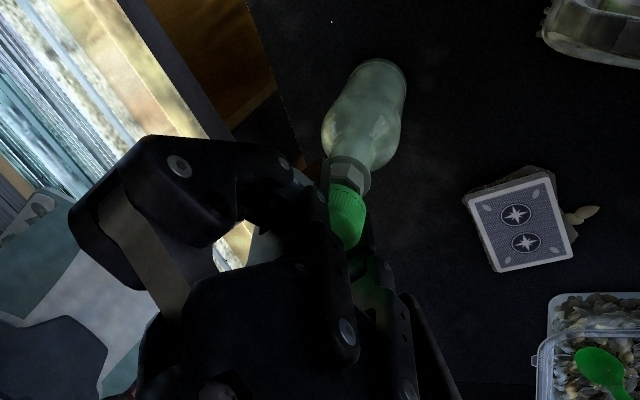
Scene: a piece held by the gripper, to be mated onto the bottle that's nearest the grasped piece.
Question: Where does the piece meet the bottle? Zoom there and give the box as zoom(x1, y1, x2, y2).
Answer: zoom(290, 140, 390, 240)
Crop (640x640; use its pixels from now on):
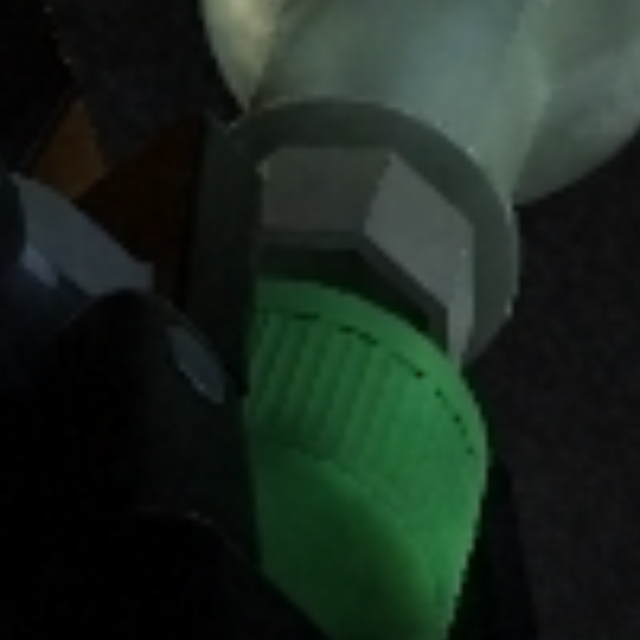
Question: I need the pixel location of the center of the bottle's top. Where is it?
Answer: (310, 350)
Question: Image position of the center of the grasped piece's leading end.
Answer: (296, 435)
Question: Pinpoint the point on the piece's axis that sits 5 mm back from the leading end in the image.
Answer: (279, 482)
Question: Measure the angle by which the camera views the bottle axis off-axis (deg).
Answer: 34.3 degrees
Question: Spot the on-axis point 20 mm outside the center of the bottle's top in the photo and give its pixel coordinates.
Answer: (251, 516)
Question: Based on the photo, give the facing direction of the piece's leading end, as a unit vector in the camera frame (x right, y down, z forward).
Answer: [0.25, -0.60, 0.76]
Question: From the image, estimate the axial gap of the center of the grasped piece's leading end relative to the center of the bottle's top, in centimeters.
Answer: 0.99 cm
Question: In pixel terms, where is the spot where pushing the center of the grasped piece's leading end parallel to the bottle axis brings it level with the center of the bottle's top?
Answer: (323, 357)
